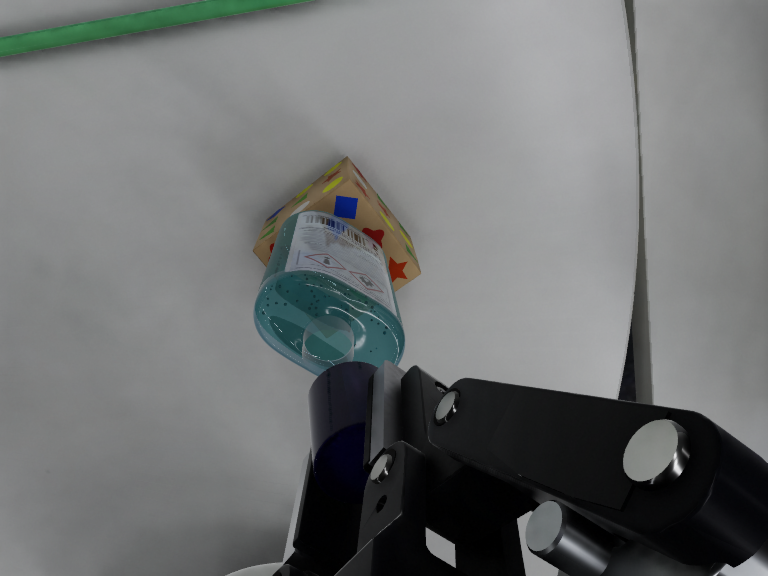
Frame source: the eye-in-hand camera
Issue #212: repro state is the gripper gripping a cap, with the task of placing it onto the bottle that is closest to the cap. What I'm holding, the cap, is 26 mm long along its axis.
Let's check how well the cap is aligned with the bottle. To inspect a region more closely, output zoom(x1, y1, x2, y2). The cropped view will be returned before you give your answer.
zoom(260, 260, 470, 470)
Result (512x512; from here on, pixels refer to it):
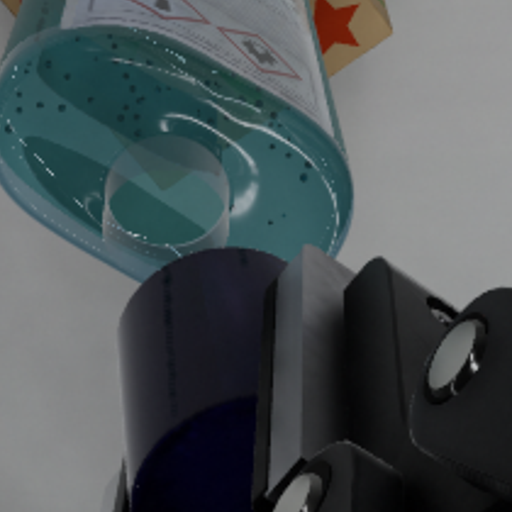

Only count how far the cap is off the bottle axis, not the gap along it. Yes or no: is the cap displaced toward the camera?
No

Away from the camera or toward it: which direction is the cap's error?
Away from the camera.

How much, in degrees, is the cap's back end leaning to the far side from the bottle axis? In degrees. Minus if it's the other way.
5

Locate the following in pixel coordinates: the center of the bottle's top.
(165, 193)

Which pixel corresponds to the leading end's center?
(221, 335)

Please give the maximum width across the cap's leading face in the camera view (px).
212

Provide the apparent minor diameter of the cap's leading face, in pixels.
173

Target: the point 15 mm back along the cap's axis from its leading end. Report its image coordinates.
(240, 424)

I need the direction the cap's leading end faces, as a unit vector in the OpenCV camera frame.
[-0.16, -0.42, 0.89]

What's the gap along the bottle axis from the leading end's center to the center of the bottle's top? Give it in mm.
32.3 mm

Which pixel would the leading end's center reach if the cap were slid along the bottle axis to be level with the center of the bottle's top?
(217, 204)

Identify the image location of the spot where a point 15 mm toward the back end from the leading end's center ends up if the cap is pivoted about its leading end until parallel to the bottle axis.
(224, 414)

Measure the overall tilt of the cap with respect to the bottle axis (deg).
8
